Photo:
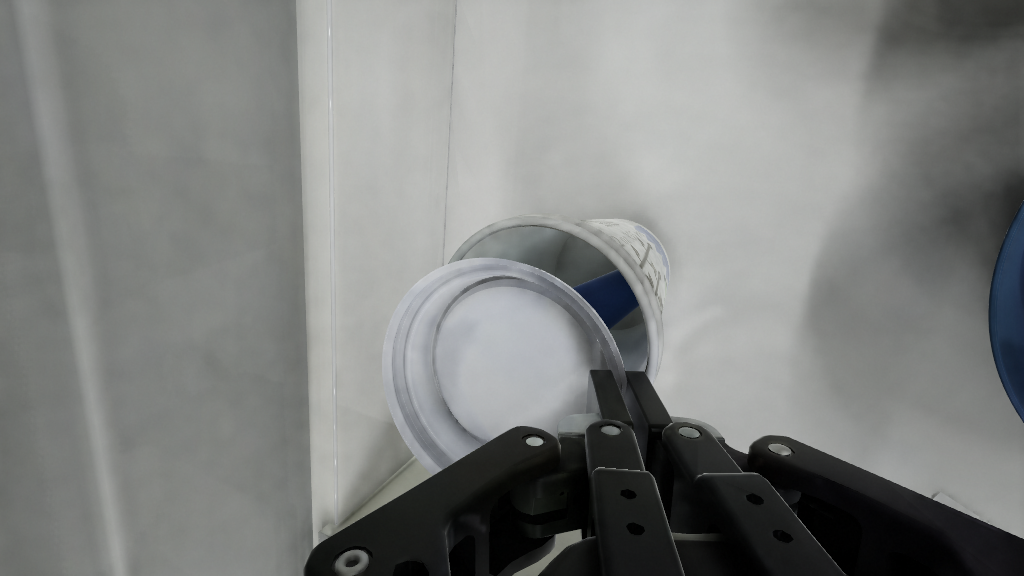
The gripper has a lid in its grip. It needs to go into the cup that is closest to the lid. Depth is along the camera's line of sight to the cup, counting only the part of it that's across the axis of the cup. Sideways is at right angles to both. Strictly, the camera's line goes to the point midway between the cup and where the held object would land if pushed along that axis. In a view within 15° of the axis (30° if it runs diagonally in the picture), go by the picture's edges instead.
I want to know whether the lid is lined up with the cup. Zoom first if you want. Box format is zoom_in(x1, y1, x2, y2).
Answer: zoom_in(370, 156, 790, 576)
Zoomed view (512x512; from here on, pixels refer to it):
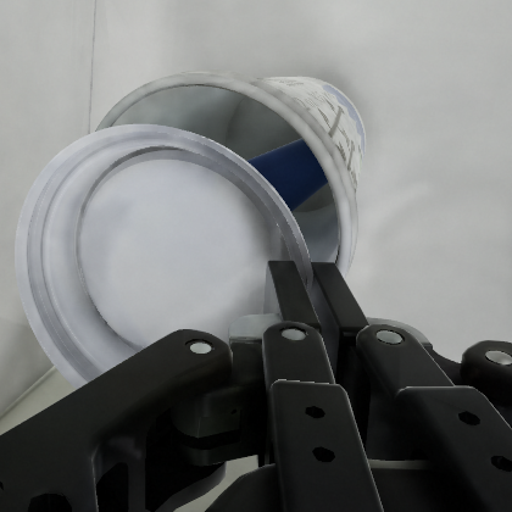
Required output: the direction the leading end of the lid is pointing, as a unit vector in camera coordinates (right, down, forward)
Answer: [0.38, -0.19, 0.91]
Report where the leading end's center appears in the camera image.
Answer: [177, 261]
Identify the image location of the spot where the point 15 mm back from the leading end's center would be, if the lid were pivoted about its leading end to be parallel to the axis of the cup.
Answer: [156, 280]
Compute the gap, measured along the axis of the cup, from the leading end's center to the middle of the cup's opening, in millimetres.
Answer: 5.2 mm
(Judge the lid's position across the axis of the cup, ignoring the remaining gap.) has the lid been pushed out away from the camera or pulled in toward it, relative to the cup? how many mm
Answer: pushed out away from the camera, 13.0 mm
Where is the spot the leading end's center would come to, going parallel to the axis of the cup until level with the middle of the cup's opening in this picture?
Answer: [184, 255]
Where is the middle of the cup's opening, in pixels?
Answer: [201, 219]
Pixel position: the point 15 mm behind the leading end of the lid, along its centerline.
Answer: [158, 279]
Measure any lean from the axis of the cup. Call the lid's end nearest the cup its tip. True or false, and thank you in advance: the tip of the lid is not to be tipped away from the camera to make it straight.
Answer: True
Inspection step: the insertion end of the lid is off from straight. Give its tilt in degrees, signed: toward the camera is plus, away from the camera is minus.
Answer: -4°
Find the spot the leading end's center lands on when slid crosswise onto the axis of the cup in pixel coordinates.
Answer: [194, 225]
